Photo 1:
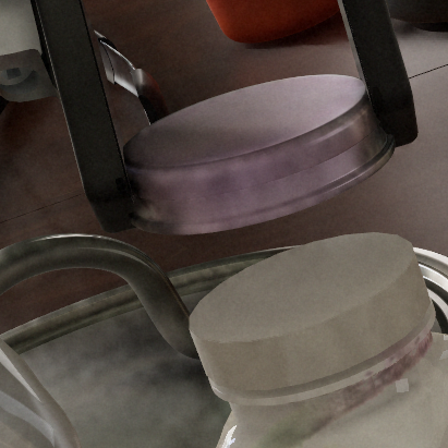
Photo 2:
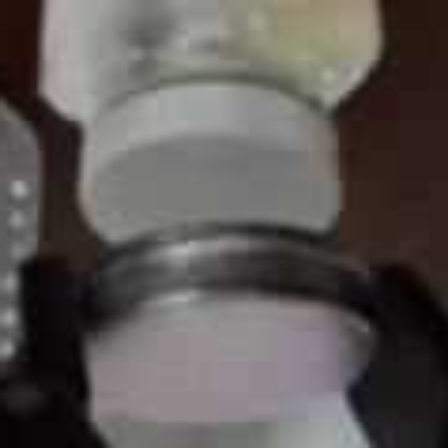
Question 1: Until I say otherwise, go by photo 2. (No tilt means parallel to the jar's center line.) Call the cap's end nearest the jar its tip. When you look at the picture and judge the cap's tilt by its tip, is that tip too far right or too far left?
The tip is too far left.

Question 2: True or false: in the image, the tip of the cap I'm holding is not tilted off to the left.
False

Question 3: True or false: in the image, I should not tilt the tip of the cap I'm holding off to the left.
True

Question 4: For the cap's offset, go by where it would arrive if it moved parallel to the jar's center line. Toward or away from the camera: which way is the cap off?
Toward the camera
